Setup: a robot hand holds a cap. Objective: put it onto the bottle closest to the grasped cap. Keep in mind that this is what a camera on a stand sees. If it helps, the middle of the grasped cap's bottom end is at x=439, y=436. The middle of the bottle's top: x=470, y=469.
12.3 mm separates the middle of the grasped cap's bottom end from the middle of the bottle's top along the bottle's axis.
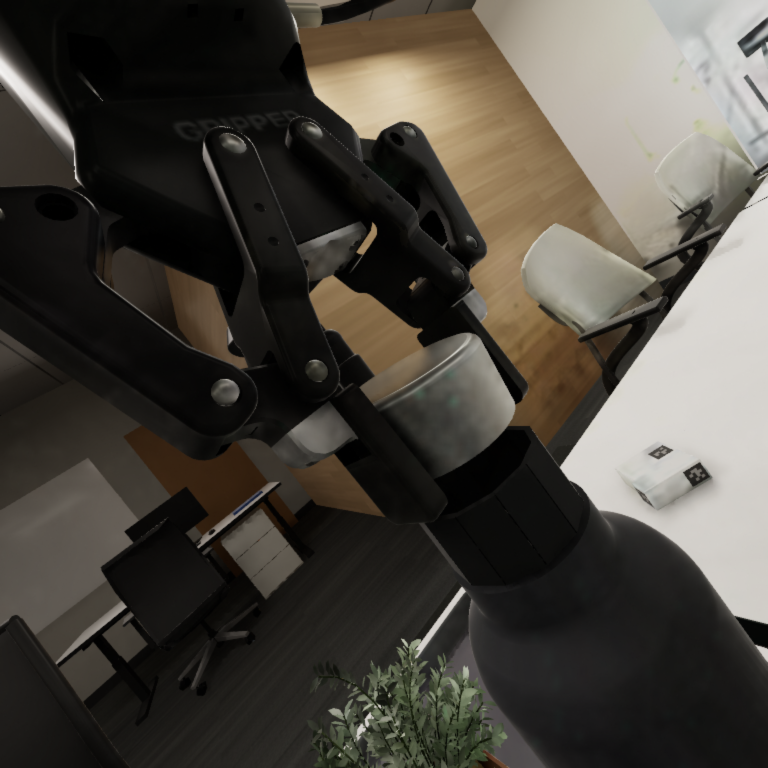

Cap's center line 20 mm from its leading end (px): x=407, y=382
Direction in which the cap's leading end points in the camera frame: [0.51, 0.85, 0.16]
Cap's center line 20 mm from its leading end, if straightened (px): x=401, y=385
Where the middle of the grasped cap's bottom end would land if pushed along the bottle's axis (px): x=462, y=467
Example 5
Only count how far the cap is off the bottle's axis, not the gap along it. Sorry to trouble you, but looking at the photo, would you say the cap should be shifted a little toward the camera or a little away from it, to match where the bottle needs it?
toward
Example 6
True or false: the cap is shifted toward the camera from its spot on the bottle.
False
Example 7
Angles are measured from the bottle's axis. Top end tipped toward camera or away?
toward
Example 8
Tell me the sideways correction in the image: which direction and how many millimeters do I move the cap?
Right, 1.6 mm
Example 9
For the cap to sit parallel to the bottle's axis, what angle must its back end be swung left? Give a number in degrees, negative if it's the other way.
6
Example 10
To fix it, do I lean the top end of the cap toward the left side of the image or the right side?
Left side
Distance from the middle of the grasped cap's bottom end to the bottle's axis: 5.7 mm
